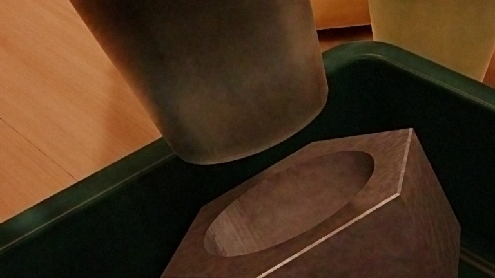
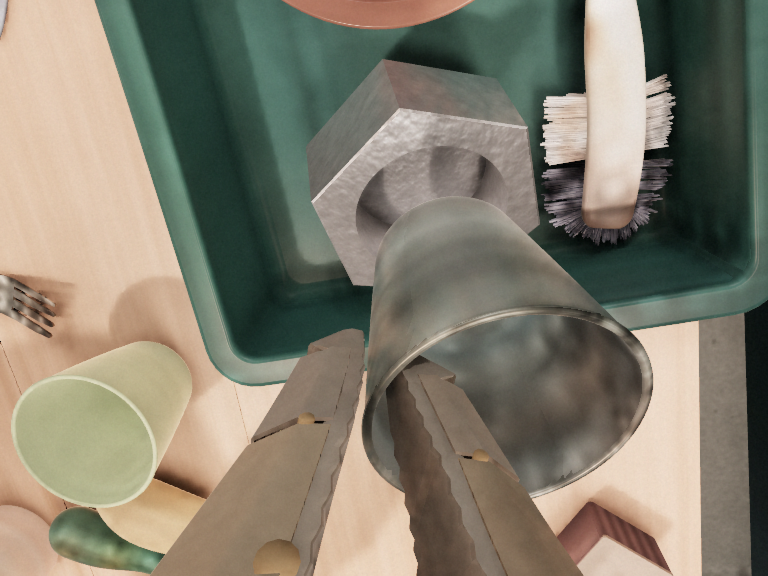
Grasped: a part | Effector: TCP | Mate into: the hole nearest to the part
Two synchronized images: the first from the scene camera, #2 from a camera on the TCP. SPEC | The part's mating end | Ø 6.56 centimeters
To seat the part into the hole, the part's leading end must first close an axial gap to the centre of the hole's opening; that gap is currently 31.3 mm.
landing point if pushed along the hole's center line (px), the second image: x=430, y=209
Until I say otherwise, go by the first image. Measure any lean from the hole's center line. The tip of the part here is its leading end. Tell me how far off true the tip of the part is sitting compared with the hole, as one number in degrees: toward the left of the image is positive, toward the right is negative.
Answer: 5°
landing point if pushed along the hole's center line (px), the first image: x=293, y=200
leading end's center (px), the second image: x=447, y=258
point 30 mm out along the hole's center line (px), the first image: x=247, y=127
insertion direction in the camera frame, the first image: [0.46, 0.85, 0.27]
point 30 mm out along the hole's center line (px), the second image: x=448, y=261
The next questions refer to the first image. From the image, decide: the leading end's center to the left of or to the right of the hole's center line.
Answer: right
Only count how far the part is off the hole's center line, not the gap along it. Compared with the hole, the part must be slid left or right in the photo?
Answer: Left
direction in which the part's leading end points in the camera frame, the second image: [-0.11, -0.59, 0.80]
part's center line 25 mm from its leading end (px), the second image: x=461, y=297
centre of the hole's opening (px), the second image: x=432, y=214
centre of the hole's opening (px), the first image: x=287, y=200
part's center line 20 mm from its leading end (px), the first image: x=230, y=71
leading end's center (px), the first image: x=252, y=123
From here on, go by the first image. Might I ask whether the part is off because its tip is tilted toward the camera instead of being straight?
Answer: No
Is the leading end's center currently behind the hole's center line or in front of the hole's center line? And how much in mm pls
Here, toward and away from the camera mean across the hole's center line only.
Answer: 2.4 mm in front
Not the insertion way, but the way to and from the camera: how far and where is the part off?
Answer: 2.4 mm too close to the camera
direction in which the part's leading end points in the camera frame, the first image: [0.37, 0.85, 0.39]
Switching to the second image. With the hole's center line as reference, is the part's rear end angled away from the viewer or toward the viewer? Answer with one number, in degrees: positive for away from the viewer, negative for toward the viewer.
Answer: -9
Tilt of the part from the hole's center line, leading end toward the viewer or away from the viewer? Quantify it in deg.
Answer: 9° away
